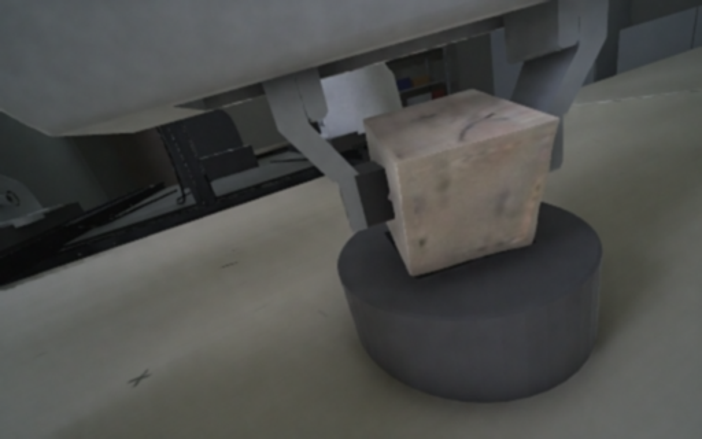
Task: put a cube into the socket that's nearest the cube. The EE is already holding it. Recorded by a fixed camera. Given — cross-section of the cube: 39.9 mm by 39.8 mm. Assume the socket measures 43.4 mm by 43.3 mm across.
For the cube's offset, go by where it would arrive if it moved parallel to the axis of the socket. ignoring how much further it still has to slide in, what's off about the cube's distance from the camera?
it's too close

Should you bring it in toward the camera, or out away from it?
Out away from it

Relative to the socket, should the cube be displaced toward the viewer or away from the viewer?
Away from the viewer

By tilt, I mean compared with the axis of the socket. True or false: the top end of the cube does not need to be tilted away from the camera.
False

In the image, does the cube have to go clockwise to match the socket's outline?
No.

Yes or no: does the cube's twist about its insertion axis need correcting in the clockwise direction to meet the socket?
No

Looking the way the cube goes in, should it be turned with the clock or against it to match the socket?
Against it

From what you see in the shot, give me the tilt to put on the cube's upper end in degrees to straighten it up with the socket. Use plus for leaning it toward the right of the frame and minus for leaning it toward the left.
-5°

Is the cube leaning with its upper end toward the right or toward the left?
Its upper end is leaning toward the right.

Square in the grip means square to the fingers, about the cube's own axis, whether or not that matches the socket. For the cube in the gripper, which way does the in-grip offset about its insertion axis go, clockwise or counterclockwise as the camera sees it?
clockwise
